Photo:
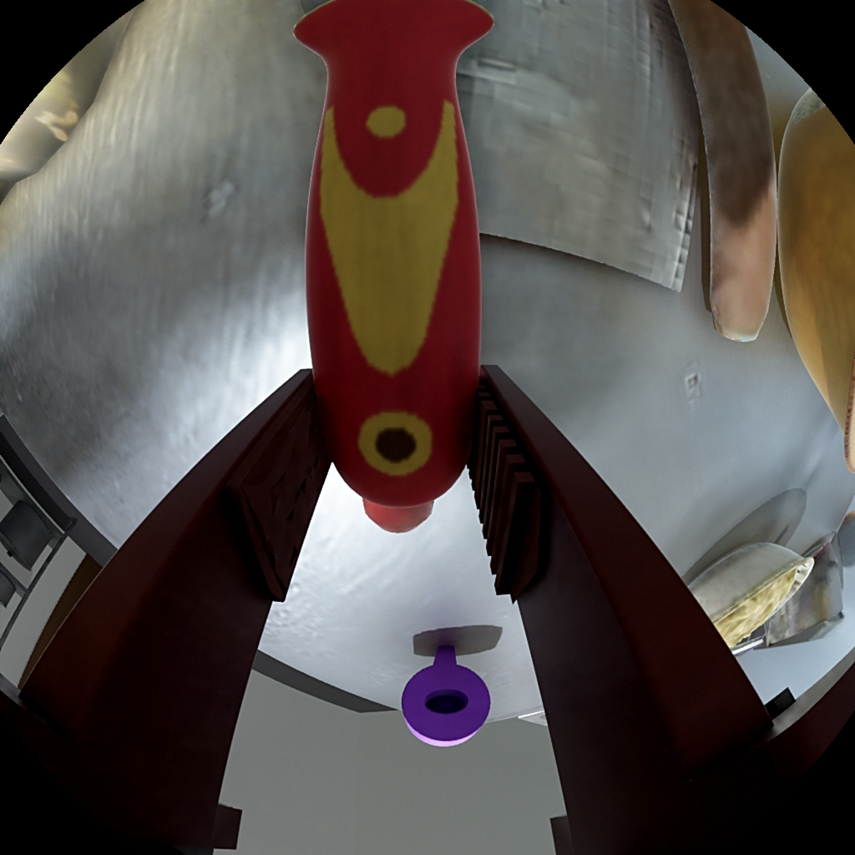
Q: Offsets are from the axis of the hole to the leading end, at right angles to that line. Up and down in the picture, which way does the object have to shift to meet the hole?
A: Up
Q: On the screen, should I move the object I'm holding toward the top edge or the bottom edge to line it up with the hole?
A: top
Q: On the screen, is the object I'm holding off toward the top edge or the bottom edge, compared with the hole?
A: bottom
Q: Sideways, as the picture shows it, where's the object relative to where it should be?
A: Too far left
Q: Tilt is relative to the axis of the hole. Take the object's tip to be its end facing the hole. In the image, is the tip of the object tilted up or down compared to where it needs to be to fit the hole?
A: down
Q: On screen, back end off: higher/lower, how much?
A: Higher, 8°
